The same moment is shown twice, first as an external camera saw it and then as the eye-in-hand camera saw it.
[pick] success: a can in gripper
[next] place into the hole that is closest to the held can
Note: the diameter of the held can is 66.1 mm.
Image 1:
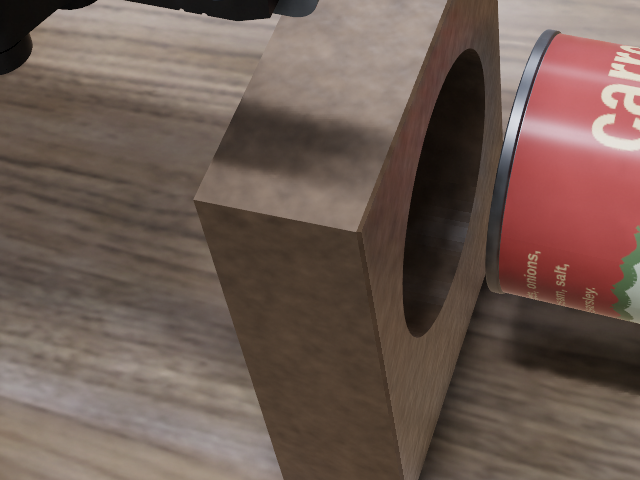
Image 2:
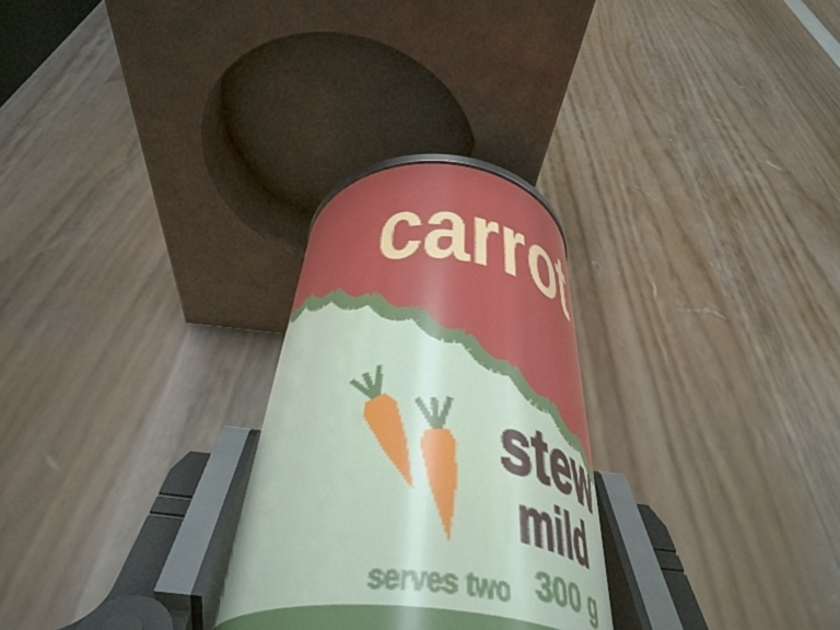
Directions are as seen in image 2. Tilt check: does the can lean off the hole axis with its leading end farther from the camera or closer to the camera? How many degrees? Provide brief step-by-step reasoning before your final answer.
If it were straight, the can would be seen about 44° from end-on
It's seen about 45° from end-on
Its rear end leans 45 - 44 = 1° farther from the camera, so its leading end points closer to the camera
Answer: 1 deg closer

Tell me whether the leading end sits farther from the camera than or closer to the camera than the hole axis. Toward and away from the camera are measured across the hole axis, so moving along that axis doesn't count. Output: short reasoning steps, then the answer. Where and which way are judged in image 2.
Image 2: leading end at (435, 259), hole at (340, 168)
Image 1: leading end at (520, 161), hole at (446, 194)
Let g be the gap along the axis, d the offset away from image 2's camera, and s the offset to the right in image 2
s ≈ 26.6 mm
In image 2 it looks 16.6 mm out along the axis: 0.6 g + 0.79 d - 0.11 s = 16.6
In image 1 it looks 16.5 mm out along the axis: 0.98 g + 0.17 d + 0.13 s = 16.5
Solving: g = 10.4 mm, d = 16.8 mm
Answer: Farther

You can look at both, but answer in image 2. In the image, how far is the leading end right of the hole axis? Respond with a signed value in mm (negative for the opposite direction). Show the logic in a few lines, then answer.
Leading end at (435, 259), hole at (340, 168)
Gap along the axis ≈ 10.5 mm
Pushed straight in, it lands at (436, 232)
Its miss has a component of 103.1 px right
Scale that way ≈ 3.87 px/mm
Offset = 103.1 / 3.87 = 26.6 mm
Answer: 26.6

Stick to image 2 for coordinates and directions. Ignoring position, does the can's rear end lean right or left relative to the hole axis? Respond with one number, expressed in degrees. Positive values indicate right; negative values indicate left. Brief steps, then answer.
Leading end at (435, 259)
50 mm back along its center line: (425, 430)
If it were straight, that would be at (429, 427)
The difference has a component of 2.9 px left
At about 4.8 px/mm, that's 2.9 / 4.8 = 0.6 mm
Its rear end leans asin(0.6 / 50) = 1° that way, so its leading end points right
Answer: -1
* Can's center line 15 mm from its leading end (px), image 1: (580, 173)
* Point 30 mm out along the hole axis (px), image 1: (575, 218)
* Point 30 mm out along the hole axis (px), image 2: (322, 251)
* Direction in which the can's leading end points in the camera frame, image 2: [0.06, -0.77, 0.64]
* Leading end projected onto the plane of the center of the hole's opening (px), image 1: (479, 154)

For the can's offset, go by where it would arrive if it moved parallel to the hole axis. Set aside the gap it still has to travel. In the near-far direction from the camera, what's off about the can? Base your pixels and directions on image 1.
It's too far from the camera.

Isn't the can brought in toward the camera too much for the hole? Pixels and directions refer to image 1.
No
